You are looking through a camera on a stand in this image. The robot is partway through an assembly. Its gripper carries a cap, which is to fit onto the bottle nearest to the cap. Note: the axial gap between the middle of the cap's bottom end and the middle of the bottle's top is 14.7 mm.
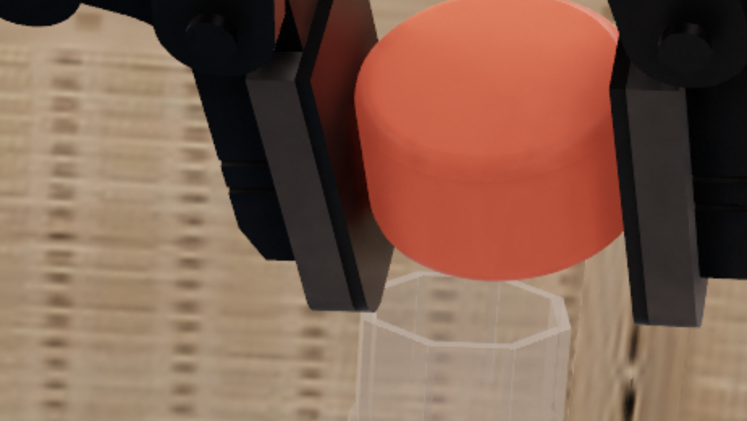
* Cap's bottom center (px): [508, 193]
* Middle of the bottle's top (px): [465, 308]
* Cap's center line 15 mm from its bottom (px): [496, 84]
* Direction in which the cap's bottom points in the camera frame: [0.10, 0.73, 0.67]
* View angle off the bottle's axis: 69°
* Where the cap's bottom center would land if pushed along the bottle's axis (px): [498, 322]

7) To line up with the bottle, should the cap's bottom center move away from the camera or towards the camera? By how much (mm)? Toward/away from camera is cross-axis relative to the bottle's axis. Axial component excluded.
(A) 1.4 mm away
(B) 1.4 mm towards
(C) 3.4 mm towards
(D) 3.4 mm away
D

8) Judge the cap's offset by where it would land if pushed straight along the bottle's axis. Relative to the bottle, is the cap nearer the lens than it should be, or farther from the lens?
Nearer

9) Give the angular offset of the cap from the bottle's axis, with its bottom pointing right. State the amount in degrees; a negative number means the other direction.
8

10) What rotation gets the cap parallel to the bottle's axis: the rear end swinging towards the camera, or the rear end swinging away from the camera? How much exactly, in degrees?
Away, 24°

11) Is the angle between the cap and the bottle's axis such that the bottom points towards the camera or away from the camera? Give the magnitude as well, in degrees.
Away, 24°
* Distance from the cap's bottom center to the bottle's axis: 5.0 mm
